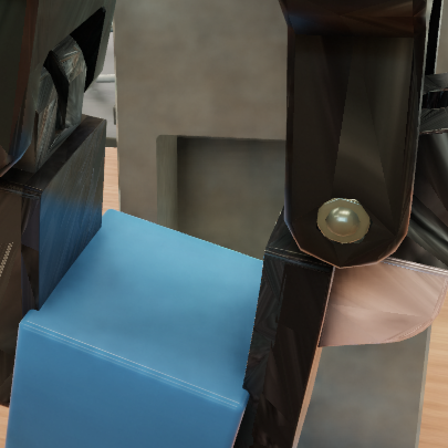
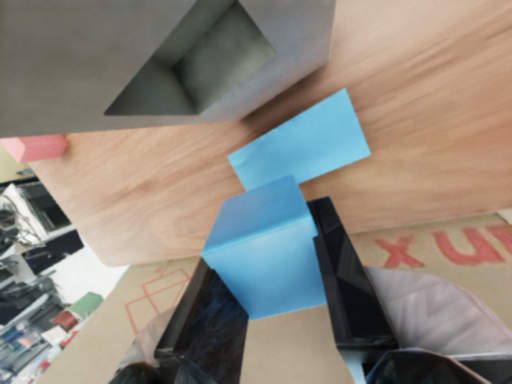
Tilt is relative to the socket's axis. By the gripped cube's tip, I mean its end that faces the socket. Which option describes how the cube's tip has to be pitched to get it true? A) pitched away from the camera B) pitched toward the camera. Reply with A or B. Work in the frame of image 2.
A
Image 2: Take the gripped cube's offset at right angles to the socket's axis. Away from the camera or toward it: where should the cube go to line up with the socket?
Toward it
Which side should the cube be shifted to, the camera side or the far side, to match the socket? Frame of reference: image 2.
The camera side, 2.3 mm.
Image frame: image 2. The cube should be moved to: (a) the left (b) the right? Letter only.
b
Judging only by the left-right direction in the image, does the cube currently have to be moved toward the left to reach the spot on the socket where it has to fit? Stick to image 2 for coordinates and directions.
No
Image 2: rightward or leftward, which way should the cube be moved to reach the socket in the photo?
rightward
